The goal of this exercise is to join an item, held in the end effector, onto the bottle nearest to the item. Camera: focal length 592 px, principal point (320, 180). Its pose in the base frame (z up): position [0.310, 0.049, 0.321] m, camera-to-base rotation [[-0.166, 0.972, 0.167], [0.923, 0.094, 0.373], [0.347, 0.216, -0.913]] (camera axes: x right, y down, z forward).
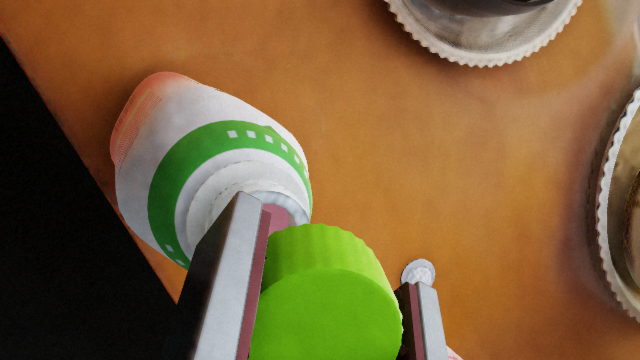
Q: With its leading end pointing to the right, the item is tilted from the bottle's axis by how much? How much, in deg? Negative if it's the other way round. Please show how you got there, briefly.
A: Leading end at (307, 294)
10 mm back along its center line: (315, 323)
If it were straight, that would be at (325, 316)
The difference has a component of 9.9 px to the left
At about 5.14 px/mm, that's 9.9 / 5.14 = 1.9 mm
Its back end leans asin(1.9 / 10) = 11° that way, so its leading end points to the right
So: +11
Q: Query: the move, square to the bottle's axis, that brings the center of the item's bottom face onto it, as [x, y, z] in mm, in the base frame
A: [-0.8, -0.1, 0.0]
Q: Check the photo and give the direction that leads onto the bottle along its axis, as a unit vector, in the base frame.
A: [0.00, 0.00, -1.00]
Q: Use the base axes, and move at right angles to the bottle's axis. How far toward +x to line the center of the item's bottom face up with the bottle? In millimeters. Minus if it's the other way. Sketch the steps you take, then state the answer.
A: Move to the right ≈ 0.1 mm, along [-0.18, 0.98, 0.00]
Move toward the bottom of the picture ≈ -0.8 mm, along [0.98, 0.18, 0.00]
x: 0.1 × -0.18 + -0.8 × 0.98 = -0.8 mm
So: -0.8
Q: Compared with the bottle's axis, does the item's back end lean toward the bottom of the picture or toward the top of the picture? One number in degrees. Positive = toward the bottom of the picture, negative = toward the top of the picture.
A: +7
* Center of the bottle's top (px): (264, 239)
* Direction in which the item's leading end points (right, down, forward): [-0.16, -0.35, 0.92]
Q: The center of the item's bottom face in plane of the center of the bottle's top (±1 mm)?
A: No
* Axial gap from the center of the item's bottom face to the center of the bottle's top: 33.4 mm
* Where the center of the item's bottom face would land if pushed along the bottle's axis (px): (264, 242)
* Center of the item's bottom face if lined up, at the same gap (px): (308, 290)
